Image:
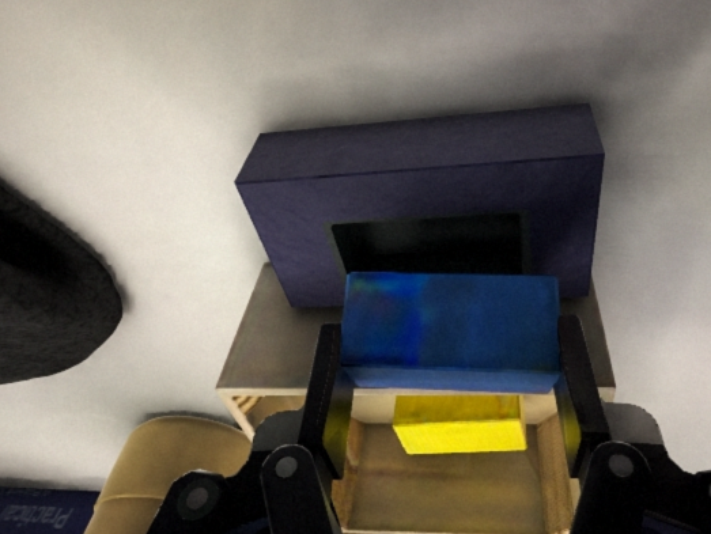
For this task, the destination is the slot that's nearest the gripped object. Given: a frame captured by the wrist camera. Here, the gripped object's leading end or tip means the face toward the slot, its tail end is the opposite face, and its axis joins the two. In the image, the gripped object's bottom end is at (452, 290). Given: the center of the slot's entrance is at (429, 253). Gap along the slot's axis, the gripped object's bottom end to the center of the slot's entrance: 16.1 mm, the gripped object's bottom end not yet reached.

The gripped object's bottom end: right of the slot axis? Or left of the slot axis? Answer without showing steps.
right
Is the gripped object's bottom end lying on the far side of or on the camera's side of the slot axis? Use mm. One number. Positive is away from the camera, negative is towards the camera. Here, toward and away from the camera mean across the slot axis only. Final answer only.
0
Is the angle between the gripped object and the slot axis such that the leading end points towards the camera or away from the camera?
towards
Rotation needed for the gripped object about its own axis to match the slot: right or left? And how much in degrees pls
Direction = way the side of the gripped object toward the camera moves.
4° left
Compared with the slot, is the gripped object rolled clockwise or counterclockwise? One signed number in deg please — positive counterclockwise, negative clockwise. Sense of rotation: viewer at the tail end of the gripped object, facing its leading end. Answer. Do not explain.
-4
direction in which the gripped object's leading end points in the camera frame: [0.06, -0.91, 0.41]
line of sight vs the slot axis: 44°
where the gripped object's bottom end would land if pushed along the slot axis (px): (453, 254)
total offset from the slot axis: 8 mm
